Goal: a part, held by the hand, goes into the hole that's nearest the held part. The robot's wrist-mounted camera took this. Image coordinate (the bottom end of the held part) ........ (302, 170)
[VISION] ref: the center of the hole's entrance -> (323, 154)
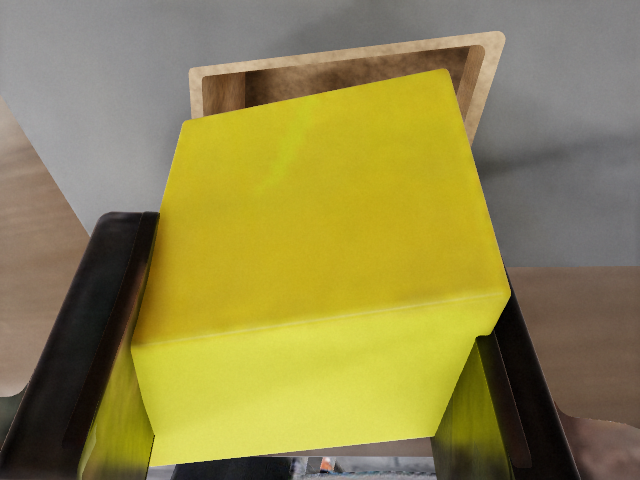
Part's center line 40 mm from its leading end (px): (295, 395)
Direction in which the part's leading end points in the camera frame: [0.00, -0.71, 0.70]
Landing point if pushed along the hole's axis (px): (311, 145)
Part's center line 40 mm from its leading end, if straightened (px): (223, 384)
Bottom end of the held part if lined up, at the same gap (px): (315, 179)
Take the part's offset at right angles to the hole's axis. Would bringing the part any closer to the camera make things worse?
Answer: Yes
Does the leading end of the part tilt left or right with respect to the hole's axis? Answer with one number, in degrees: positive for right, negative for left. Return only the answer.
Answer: -12
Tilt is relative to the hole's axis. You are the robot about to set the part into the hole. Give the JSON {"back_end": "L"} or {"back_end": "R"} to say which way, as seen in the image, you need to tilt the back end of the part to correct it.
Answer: {"back_end": "L"}
